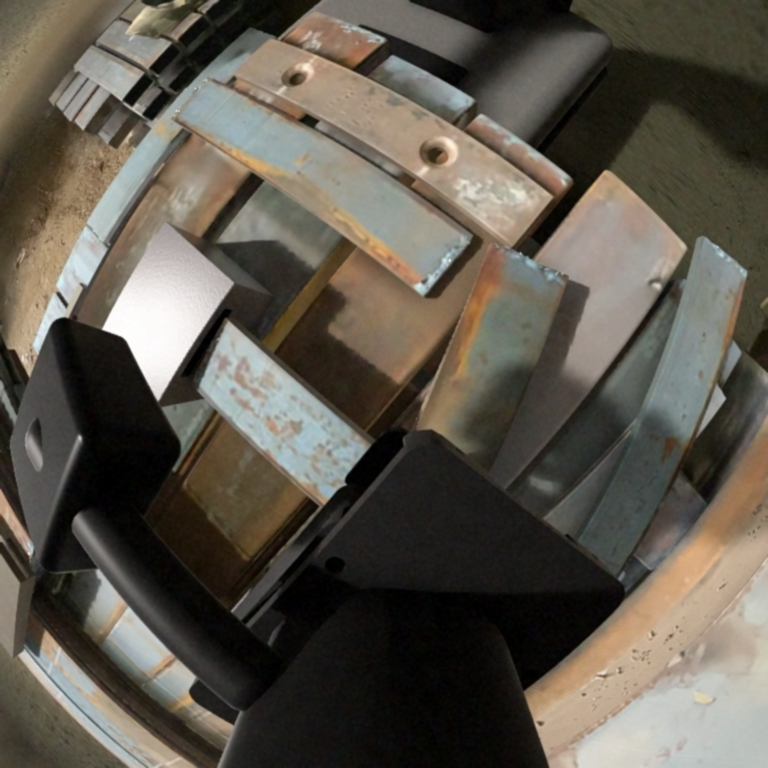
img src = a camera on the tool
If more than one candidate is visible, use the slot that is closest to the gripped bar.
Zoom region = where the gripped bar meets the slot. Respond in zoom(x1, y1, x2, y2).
zoom(110, 280, 350, 520)
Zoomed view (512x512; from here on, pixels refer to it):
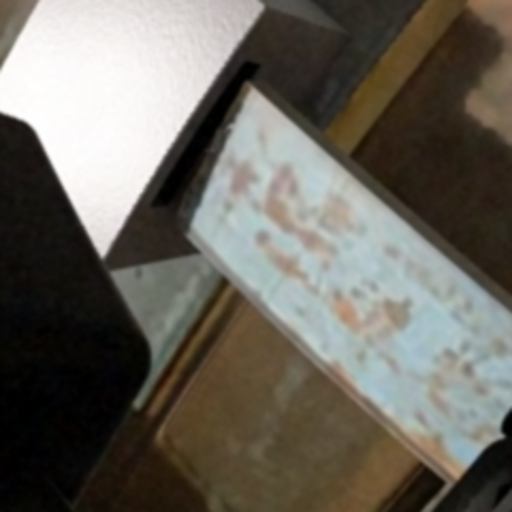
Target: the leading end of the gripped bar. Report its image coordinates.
[212, 150]
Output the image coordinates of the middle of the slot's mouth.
[202, 136]
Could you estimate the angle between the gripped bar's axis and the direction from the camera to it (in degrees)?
60.5
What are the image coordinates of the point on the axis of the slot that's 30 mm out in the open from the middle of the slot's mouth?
[286, 218]
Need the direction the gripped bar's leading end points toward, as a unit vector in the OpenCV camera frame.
[-0.77, -0.63, 0.12]
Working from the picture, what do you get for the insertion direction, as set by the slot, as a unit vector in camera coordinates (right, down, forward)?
[-0.76, -0.65, 0.05]
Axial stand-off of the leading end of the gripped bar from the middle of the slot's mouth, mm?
2.7 mm
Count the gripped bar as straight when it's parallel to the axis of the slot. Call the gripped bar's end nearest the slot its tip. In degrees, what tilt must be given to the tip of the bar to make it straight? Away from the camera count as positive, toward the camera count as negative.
-4.2°
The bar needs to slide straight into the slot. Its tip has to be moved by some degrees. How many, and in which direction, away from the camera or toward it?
4.2 degrees, toward the camera.
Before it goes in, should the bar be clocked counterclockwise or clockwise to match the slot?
clockwise
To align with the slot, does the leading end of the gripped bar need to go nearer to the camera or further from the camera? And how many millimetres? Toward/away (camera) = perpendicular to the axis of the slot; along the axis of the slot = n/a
4.0 mm nearer
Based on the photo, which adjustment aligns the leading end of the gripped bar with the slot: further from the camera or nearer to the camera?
Nearer
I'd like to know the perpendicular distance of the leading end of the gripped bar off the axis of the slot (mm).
4.0
